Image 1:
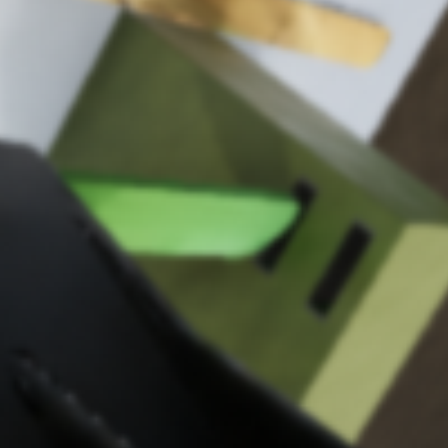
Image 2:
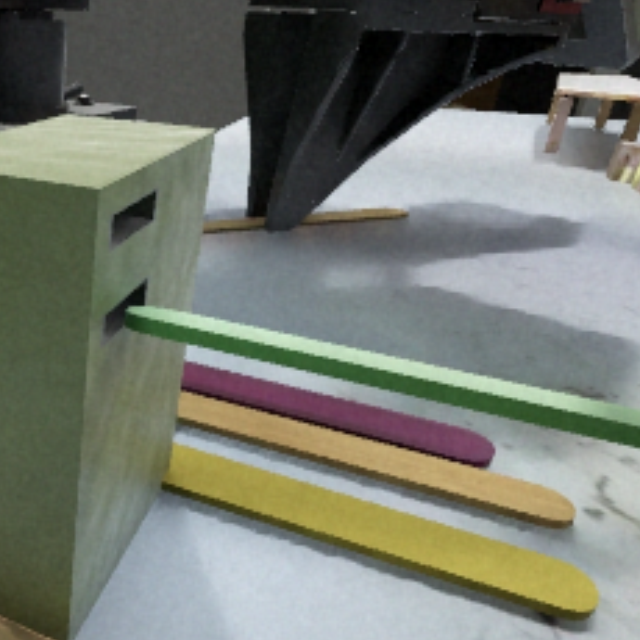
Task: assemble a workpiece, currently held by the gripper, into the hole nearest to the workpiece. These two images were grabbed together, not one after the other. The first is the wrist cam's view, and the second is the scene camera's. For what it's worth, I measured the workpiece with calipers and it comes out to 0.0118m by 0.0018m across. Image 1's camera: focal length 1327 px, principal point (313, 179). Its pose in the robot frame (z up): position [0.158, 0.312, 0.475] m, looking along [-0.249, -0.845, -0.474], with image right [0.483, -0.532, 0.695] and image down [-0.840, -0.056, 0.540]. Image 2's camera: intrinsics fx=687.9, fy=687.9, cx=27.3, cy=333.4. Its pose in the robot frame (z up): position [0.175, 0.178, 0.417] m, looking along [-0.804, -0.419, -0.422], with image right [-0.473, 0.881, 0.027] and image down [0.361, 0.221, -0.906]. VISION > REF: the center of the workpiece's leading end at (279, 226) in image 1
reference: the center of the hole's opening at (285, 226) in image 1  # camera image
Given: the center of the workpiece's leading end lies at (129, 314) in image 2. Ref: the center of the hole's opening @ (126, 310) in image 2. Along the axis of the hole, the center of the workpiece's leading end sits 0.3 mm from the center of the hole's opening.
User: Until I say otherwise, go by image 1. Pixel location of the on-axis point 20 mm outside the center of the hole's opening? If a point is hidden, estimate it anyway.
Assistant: (200, 222)

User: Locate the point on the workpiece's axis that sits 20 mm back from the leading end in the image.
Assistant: (197, 219)

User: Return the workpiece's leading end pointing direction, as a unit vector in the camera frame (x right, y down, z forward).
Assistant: [0.51, 0.07, 0.86]

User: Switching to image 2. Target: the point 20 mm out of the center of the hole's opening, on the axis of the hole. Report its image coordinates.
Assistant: (305, 349)

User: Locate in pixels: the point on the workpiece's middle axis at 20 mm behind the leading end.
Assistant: (307, 354)

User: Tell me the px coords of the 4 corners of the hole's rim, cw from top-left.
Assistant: (105, 315), (147, 278), (144, 305), (102, 346)

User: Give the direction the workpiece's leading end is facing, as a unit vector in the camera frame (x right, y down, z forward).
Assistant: [-0.87, -0.22, 0.44]

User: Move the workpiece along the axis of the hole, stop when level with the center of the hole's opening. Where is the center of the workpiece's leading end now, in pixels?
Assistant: (127, 313)

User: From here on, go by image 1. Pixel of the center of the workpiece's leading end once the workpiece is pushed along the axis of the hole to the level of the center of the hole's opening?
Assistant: (280, 226)

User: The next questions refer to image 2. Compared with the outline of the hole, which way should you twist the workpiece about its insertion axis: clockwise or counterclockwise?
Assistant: Twist it counterclockwise.

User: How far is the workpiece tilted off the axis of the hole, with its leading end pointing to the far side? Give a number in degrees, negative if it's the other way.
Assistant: 2

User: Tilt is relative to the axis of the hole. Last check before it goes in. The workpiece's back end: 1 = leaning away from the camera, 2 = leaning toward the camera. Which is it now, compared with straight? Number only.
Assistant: 2

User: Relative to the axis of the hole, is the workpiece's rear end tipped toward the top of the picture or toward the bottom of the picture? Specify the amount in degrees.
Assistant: 0 degrees

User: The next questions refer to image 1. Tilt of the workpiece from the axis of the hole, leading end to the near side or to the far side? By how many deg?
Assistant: Far side, 1 degree

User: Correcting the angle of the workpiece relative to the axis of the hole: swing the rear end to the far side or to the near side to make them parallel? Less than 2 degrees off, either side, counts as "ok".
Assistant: ok
